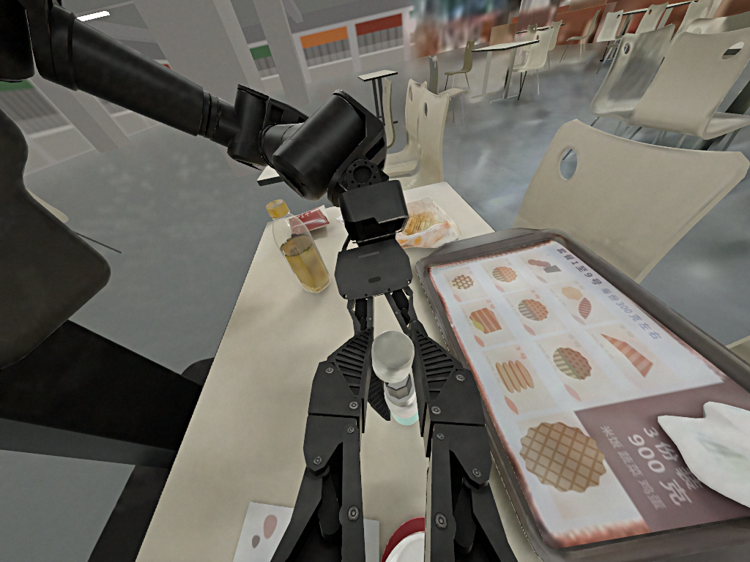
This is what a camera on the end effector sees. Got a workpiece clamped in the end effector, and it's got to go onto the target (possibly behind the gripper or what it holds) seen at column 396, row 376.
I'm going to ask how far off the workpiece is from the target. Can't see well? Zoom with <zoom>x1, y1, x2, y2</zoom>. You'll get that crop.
<zoom>350, 320, 450, 420</zoom>
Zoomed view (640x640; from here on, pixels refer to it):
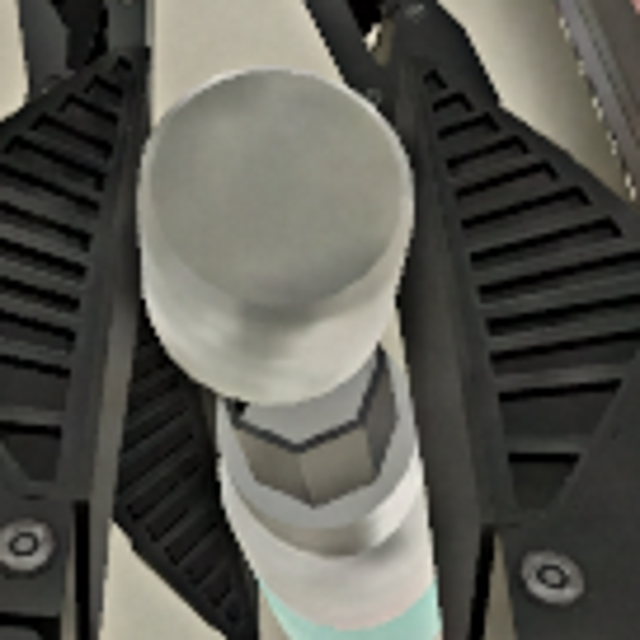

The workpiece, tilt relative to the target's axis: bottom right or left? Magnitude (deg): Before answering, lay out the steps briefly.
Bottom at (267, 275)
20 mm back along its center line: (273, 203)
If it were straight, that would be at (244, 200)
The difference has a component of 27.2 px right
At about 8.95 px/mm, that's 27.2 / 8.95 = 3.0 mm
Its tail end leans asin(3.0 / 20) = 9° that way, so its bottom points left
Final answer: 9° left

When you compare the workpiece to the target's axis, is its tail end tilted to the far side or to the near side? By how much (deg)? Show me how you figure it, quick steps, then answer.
Bottom at (267, 275)
20 mm back along its center line: (273, 203)
If it were straight, that would be at (244, 200)
The difference has a component of 11.2 px to the near side
At about 8.3 px/mm, that's 11.2 / 8.3 = 1.3 mm
Its tail end leans asin(1.3 / 20) = 4° that way, so its bottom points to the far side
Final answer: 4° to the near side

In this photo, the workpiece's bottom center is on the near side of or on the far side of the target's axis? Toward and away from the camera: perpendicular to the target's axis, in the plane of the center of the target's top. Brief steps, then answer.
Bottom at (267, 275), target at (297, 360)
Gap along the axis ≈ 33.7 mm
Pushed straight on, it lands at (298, 378)
Its miss has a component of 17.9 px to the near side
Scale that way ≈ 7.28 px/mm
Offset = 17.9 / 7.28 = 2.5 mm
Final answer: near side
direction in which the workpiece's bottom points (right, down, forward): [0.02, 0.67, 0.74]
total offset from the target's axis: 2.5 mm
